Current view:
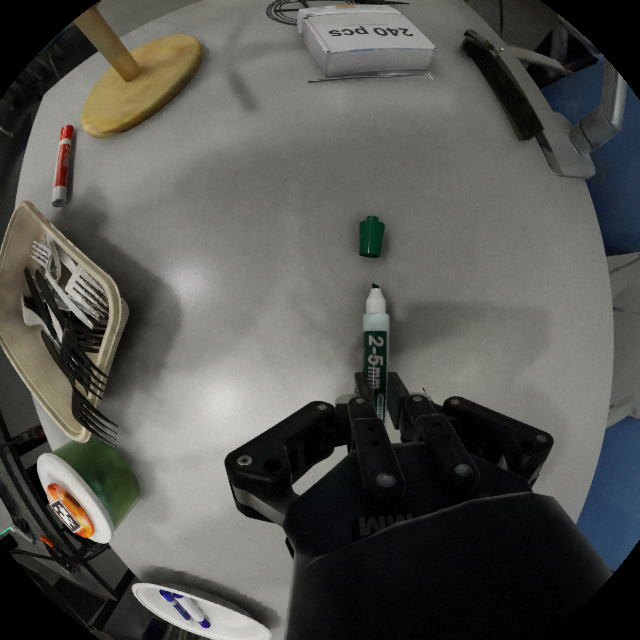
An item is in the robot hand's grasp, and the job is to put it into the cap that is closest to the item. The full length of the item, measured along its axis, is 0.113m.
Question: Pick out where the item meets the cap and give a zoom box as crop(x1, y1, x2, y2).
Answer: crop(340, 240, 450, 350)
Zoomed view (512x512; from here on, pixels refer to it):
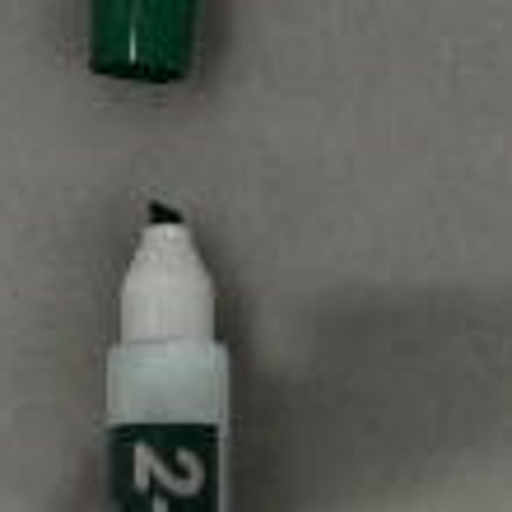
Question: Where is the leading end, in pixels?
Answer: (159, 199)
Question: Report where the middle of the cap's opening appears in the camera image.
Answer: (139, 72)
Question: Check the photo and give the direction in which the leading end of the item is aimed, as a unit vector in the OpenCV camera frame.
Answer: [0.03, -0.99, 0.14]
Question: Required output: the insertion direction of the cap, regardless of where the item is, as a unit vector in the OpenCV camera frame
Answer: [0.09, -0.99, -0.06]
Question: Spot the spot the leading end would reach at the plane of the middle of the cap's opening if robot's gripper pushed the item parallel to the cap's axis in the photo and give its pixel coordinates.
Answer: (169, 72)
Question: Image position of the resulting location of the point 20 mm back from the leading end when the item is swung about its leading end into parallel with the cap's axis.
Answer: (146, 336)
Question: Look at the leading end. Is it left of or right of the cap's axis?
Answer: Right
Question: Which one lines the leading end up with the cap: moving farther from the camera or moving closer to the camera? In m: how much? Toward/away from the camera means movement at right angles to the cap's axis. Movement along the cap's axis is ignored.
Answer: Hard to tell from this view: probably between 0.0100 m closer and 0.0050 m farther. A closer look or another angle would help.
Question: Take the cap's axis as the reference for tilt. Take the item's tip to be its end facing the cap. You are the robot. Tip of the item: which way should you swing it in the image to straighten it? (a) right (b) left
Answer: a
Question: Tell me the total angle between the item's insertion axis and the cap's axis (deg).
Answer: 12
